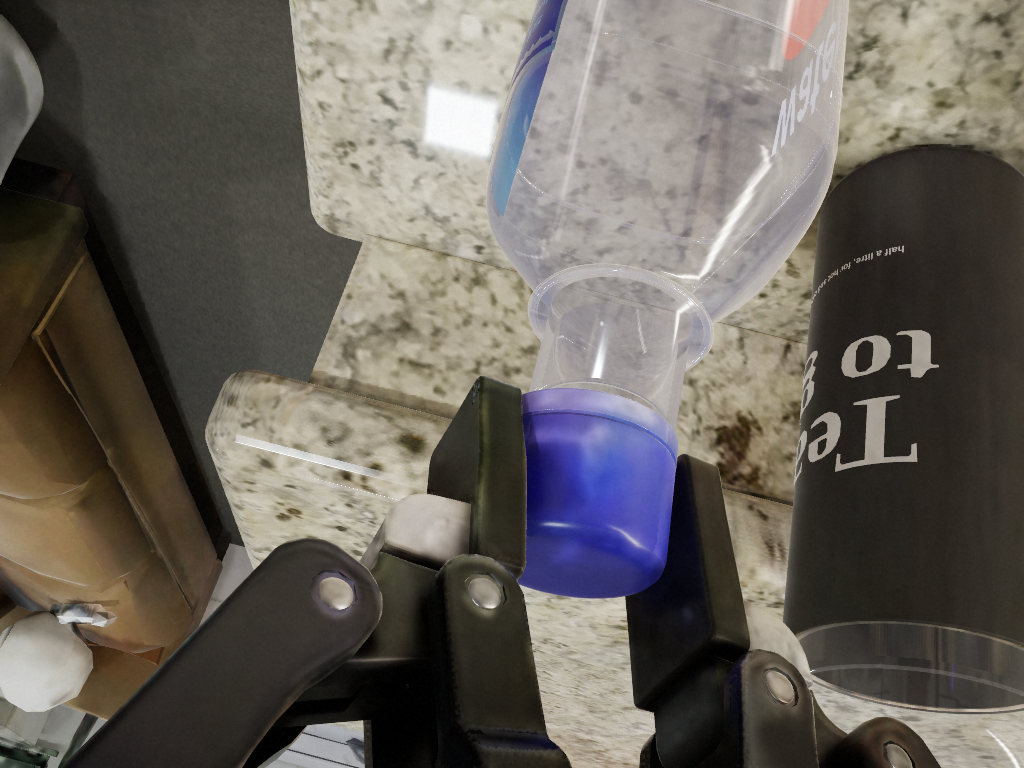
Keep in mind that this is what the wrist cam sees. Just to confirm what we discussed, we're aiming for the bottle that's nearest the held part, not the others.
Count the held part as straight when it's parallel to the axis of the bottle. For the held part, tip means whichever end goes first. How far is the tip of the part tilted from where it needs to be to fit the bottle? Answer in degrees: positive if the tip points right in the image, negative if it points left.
-4°
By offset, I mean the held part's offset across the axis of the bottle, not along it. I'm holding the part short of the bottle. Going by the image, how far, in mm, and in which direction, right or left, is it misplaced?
2 mm, left
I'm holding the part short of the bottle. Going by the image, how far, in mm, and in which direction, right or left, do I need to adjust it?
2 mm, right
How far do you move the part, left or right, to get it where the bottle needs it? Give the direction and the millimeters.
2 mm right
